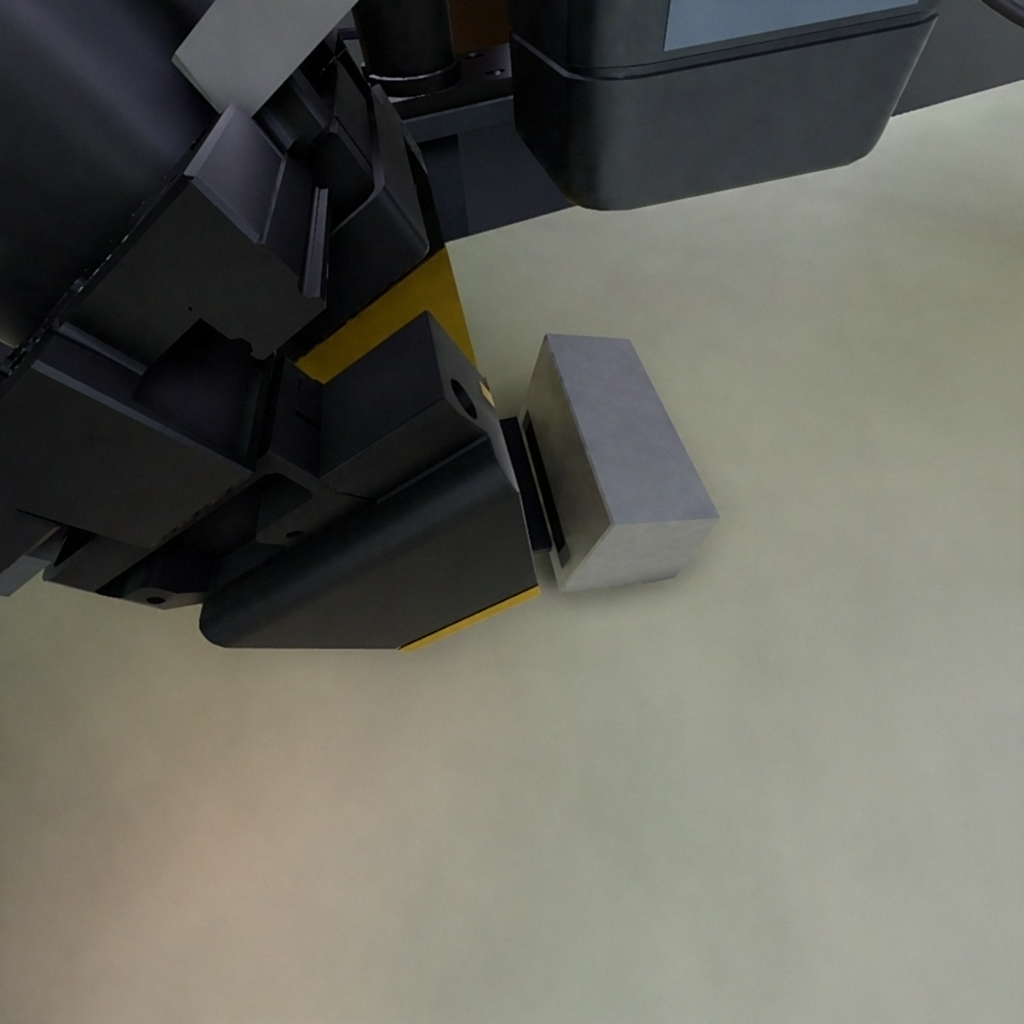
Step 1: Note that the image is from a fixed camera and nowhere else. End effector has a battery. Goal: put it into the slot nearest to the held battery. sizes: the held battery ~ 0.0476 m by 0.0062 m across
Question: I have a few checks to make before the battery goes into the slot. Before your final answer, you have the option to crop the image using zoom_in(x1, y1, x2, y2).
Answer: zoom_in(450, 340, 680, 570)
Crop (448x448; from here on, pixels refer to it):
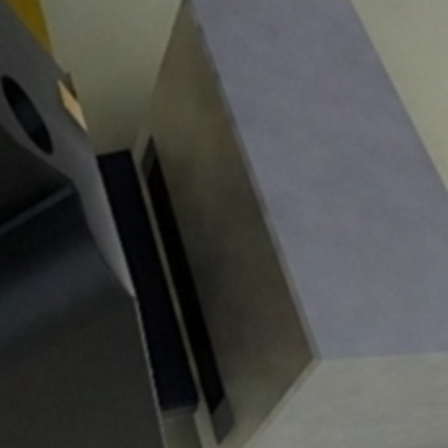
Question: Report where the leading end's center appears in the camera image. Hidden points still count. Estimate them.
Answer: [163, 274]
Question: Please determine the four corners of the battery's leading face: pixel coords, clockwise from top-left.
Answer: [131, 146], [201, 401], [199, 413], [131, 166]
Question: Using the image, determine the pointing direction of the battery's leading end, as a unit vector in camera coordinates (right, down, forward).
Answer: [0.98, -0.21, 0.06]
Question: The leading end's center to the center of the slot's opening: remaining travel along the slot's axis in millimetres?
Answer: 2.9 mm
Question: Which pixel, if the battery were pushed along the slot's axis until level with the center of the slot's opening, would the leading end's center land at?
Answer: [179, 273]
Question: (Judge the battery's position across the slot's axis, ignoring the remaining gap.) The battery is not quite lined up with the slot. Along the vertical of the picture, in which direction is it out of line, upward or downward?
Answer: Upward
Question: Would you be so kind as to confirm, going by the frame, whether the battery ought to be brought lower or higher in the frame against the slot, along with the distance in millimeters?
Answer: Lower, 0.6 mm
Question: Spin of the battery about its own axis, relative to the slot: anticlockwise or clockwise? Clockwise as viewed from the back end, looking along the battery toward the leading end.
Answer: Clockwise
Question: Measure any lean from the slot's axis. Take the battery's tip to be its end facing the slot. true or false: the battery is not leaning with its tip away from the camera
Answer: true
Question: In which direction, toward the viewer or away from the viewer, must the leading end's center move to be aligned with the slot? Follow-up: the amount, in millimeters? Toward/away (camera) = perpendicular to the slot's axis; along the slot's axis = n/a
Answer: 0.9 mm toward
